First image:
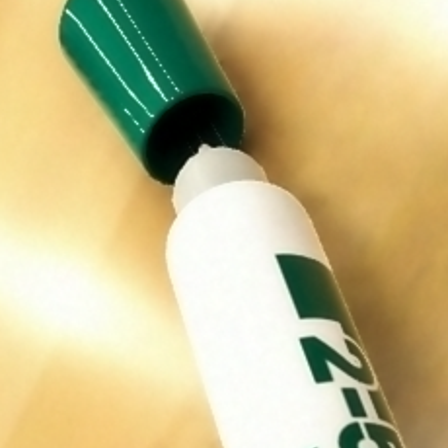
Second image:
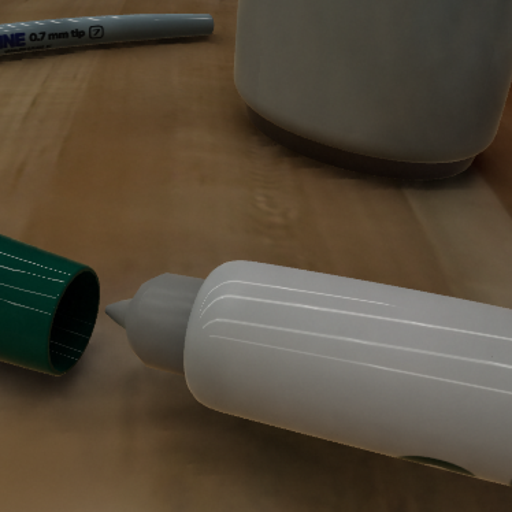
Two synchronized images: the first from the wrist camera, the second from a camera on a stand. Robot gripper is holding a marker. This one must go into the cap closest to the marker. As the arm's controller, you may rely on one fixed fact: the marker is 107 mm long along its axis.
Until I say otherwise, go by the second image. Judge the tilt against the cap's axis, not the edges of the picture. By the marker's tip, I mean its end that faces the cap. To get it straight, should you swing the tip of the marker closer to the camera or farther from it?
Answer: closer

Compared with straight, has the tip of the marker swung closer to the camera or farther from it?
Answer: farther

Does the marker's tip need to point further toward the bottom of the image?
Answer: No

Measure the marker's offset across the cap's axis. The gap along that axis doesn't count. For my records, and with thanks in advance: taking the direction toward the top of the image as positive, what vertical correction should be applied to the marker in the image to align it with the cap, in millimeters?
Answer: -2.7 mm

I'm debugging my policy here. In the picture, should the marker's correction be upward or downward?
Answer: Downward

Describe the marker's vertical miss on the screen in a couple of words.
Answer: Too far up

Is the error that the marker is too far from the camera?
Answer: No

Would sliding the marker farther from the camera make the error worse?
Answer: No

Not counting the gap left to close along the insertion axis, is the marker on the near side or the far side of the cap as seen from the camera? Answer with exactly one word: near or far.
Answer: near
